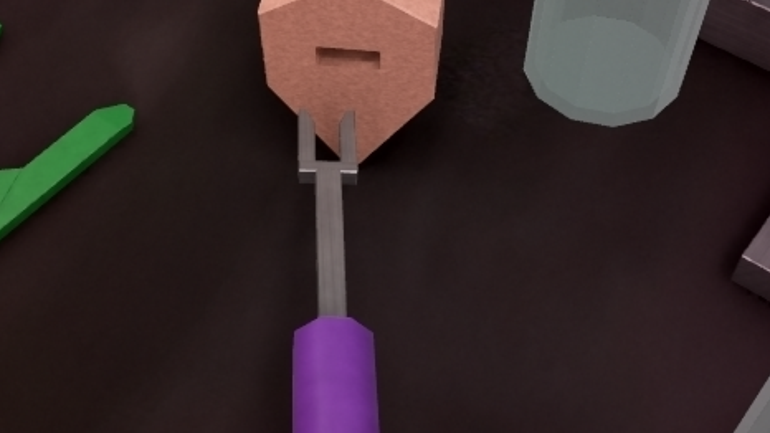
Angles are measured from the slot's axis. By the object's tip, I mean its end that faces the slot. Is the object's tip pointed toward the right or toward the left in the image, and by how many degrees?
Toward the left, 9.0°

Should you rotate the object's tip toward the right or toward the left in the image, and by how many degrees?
Toward the right, 9.0°

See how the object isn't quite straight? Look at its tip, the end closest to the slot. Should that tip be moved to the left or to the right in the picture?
Right

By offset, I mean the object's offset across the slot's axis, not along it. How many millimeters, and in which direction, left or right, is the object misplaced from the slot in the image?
2.5 mm, left

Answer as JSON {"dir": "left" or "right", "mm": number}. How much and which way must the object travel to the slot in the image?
{"dir": "right", "mm": 2.5}

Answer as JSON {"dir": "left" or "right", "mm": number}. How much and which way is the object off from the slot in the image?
{"dir": "left", "mm": 2.5}

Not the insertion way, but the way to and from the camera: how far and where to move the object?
9.1 mm closer to the camera

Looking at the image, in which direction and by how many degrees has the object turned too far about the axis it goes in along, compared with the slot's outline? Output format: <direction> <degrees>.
clockwise 5.5

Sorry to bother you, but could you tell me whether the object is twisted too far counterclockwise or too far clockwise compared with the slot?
Clockwise

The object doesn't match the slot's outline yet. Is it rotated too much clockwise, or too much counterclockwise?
It's rotated too much clockwise.

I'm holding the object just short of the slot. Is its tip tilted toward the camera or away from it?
Away from the camera.

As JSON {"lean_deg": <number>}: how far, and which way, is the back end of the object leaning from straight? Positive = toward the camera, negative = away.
{"lean_deg": 7.6}
